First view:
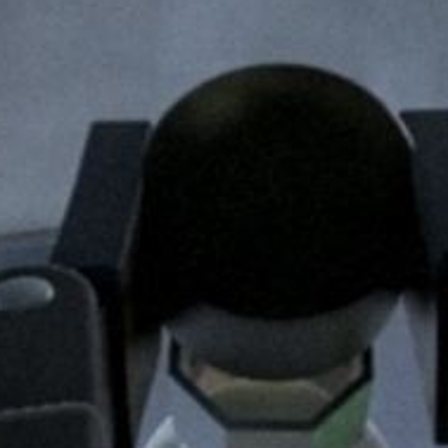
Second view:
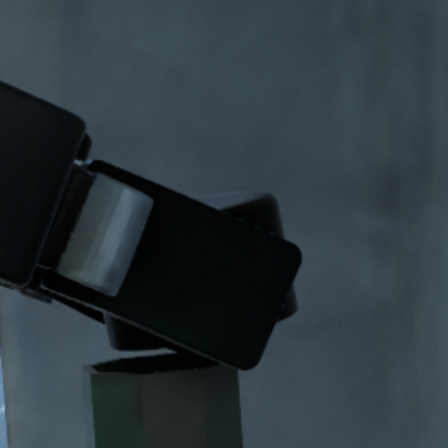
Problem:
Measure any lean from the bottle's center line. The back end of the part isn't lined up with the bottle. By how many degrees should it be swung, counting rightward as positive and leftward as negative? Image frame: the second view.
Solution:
+7°
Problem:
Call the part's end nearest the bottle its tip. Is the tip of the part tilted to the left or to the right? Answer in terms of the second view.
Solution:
The tip is tilted to the right.
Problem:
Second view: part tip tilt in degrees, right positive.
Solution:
7
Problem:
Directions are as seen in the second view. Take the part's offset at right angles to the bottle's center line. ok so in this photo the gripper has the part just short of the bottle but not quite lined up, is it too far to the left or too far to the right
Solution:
too far to the right
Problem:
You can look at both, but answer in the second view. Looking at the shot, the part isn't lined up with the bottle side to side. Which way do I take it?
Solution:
Left
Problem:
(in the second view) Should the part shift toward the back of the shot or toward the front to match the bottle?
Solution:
Toward the front
